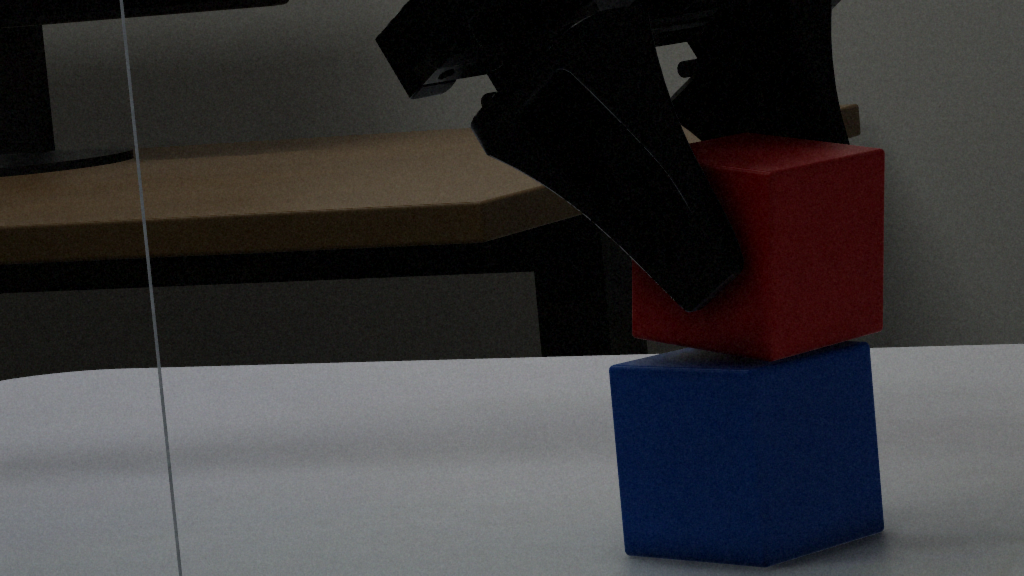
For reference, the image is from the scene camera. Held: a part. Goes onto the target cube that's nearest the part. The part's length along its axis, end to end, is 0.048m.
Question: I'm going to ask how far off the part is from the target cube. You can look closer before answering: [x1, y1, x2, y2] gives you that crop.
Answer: [450, 0, 1010, 560]
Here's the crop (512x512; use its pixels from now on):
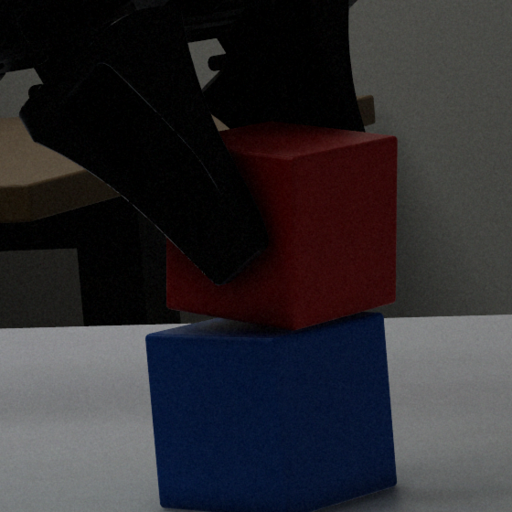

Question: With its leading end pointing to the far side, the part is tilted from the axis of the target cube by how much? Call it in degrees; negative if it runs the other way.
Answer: 5

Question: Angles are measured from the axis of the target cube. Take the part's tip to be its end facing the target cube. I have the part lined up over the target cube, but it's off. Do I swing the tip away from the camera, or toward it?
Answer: Toward the camera.

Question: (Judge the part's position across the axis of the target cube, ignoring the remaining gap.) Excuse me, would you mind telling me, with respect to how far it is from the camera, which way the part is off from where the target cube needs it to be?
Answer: Too far from the camera

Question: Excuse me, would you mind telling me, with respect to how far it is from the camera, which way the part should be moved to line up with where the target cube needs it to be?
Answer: Nearer the camera

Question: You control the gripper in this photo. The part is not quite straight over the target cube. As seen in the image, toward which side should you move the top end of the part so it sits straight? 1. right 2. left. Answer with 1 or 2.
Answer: 2

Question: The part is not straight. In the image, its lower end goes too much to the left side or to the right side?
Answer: left

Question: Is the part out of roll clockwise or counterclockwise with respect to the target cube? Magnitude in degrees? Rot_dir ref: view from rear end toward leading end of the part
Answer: counterclockwise, 2 deg

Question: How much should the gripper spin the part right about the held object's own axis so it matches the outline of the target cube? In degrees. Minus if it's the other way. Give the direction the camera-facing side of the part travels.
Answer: -2

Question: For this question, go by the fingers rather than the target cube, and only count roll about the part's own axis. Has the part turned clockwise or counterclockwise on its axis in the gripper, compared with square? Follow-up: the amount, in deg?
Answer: counterclockwise, 1 deg
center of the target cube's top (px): (264, 322)
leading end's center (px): (281, 306)
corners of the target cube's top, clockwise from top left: (142, 334), (255, 307), (386, 311), (273, 338)
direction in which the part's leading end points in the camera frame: [0.01, 0.98, 0.20]
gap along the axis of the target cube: 4 mm
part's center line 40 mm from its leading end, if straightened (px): (269, 166)
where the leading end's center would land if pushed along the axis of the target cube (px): (282, 318)
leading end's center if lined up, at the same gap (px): (263, 310)
